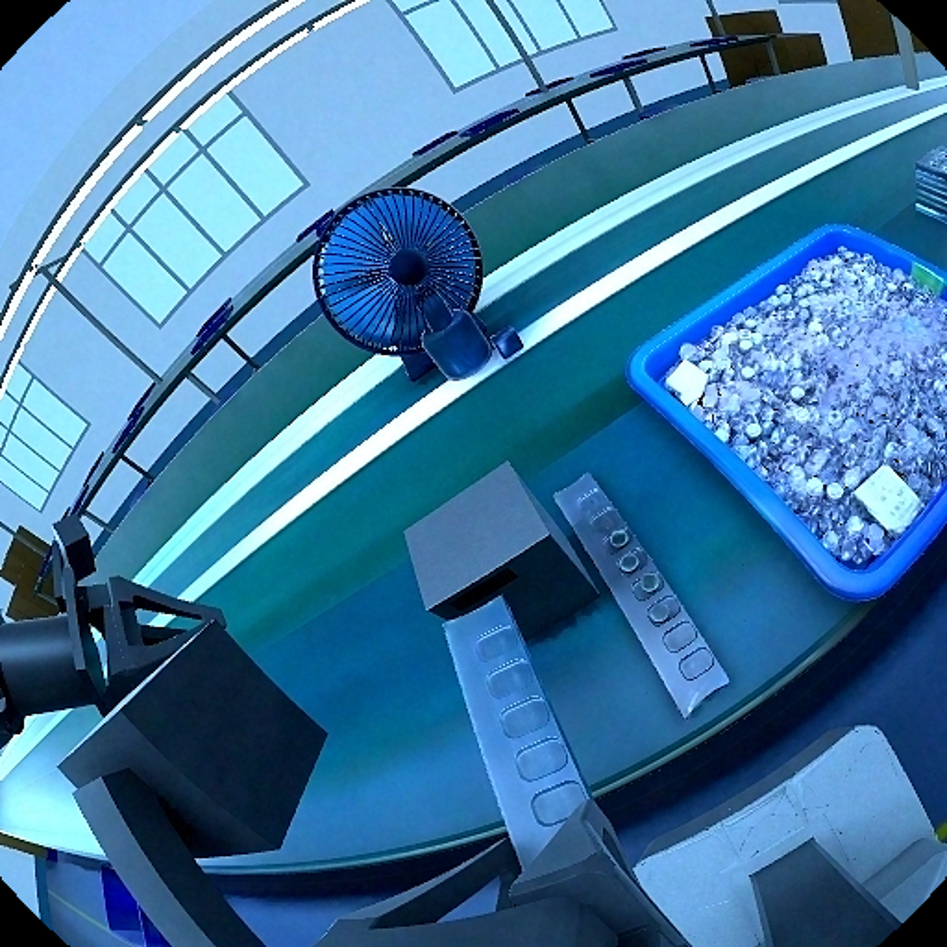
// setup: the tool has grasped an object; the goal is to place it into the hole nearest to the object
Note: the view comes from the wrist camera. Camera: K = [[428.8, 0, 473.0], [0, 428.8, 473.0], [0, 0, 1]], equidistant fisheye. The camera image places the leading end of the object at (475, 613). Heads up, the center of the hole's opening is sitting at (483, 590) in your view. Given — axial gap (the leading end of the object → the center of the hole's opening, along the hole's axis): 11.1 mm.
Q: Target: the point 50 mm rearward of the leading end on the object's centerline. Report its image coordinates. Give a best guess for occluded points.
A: (506, 697)
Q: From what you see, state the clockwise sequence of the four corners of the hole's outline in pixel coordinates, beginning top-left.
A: (447, 603), (507, 567), (518, 576), (461, 611)
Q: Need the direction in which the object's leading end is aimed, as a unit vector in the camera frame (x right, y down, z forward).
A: [-0.26, -0.53, 0.80]
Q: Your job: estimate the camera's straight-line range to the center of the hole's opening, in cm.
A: 22.5 cm
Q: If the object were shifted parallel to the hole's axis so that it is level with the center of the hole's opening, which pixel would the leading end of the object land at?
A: (468, 596)
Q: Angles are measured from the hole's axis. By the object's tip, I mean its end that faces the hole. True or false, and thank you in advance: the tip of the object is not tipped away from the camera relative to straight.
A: False
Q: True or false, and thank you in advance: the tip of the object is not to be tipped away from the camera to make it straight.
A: True
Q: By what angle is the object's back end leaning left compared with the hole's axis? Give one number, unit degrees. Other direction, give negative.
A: +0.6
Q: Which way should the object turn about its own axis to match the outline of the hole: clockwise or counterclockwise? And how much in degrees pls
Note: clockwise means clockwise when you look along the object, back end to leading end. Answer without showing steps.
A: Counterclockwise, 9.9 degrees
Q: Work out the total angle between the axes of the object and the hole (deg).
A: 8.0 degrees
